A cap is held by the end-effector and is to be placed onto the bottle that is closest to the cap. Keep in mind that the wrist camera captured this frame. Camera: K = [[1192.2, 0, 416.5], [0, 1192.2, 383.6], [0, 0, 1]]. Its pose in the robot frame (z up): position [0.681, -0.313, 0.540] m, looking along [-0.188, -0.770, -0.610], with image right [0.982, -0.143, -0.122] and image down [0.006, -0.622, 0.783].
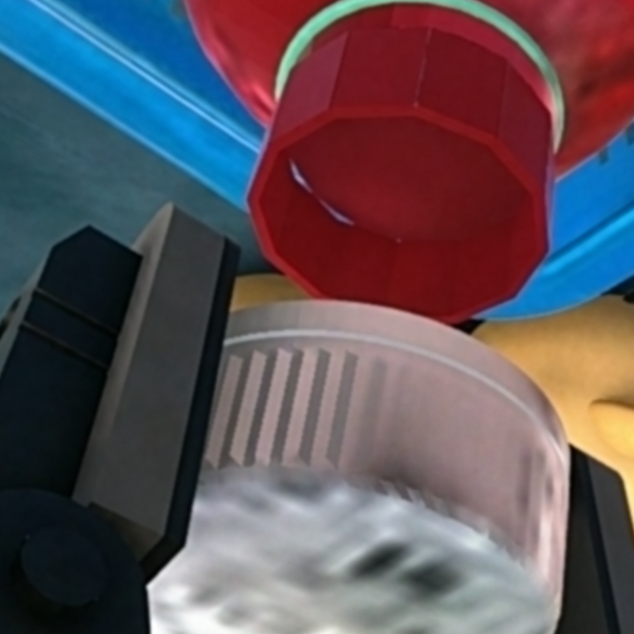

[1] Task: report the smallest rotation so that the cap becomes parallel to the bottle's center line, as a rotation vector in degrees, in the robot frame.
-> [1, -1, 0]
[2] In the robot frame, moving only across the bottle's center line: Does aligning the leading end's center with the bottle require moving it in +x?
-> no
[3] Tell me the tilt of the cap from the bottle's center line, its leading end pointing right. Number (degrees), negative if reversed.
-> -1
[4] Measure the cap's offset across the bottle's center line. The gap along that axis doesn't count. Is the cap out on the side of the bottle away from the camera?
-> No
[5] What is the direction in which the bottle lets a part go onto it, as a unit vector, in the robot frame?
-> [0.00, 0.00, -1.00]
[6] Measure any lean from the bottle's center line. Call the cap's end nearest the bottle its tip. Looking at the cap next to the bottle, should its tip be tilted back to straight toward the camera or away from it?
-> Its tip should be tilted back toward the camera.
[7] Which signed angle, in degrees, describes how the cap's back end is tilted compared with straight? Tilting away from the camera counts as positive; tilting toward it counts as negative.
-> -2°
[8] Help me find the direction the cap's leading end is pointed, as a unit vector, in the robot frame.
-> [-0.02, -0.03, -1.00]
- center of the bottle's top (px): [398, 225]
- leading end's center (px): [351, 450]
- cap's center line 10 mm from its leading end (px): [335, 542]
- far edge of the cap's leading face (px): [331, 559]
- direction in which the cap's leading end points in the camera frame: [0.11, -0.77, 0.63]
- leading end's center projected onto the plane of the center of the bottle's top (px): [398, 203]
